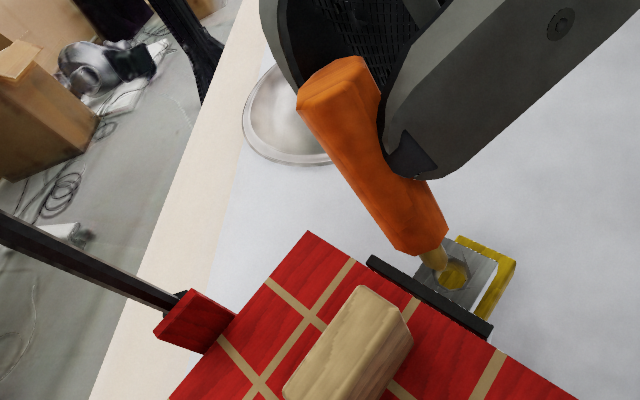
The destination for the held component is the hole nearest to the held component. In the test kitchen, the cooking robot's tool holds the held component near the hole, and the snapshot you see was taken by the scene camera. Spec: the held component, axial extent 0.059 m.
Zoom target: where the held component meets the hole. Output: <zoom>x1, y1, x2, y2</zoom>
<zoom>380, 190, 520, 330</zoom>
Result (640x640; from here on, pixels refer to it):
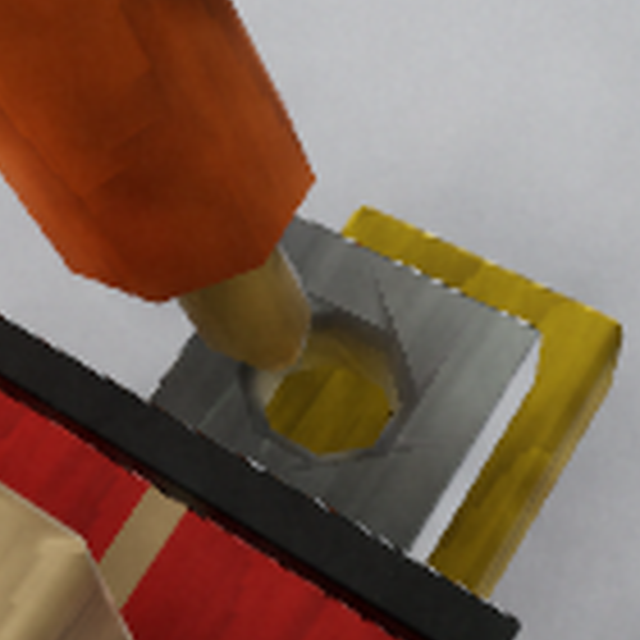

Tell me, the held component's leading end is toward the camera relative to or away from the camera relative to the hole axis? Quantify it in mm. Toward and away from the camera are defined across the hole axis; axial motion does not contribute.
away, 2 mm

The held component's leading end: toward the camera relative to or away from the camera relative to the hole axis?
away

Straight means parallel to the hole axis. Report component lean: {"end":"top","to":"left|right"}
{"end":"top","to":"left"}

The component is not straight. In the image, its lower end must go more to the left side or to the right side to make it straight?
left

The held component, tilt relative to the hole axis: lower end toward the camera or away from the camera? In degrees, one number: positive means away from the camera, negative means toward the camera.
-9

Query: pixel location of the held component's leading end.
(275,349)

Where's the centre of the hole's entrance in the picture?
(326,384)

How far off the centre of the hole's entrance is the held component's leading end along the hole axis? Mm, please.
1 mm
